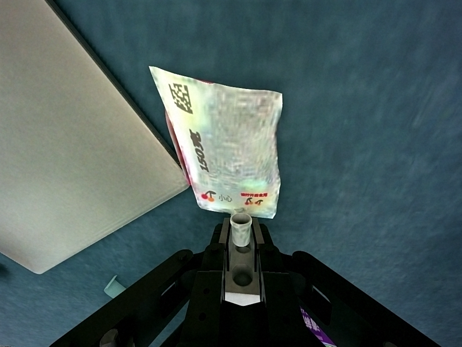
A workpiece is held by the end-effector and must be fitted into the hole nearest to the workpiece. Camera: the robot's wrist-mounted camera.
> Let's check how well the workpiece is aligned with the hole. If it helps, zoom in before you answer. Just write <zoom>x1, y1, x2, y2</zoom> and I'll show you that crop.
<zoom>180, 190, 290, 300</zoom>
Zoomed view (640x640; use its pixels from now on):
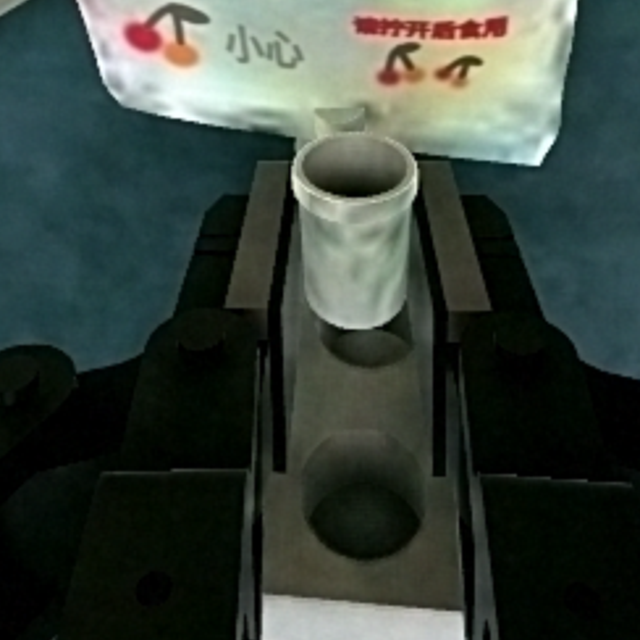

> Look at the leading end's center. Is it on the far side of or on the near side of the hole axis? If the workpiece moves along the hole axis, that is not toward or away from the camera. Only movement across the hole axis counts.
Far side

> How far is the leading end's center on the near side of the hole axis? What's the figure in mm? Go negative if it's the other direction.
-9.0

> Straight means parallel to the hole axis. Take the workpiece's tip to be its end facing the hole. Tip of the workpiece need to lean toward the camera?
No

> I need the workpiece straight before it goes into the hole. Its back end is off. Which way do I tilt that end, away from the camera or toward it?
Toward the camera.

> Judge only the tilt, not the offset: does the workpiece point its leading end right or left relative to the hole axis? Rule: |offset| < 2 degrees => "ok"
ok

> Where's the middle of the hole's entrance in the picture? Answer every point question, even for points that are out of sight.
x=362, y=489

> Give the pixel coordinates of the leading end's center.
x=355, y=296

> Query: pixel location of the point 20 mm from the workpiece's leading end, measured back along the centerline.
x=354, y=176

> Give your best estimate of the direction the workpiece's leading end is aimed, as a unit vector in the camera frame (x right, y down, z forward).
[0.03, 0.96, 0.28]

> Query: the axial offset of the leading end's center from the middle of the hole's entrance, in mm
28.7 mm

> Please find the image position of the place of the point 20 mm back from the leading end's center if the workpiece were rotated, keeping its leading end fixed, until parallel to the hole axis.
x=352, y=187

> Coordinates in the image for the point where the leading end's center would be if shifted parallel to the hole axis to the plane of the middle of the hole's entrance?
x=360, y=431
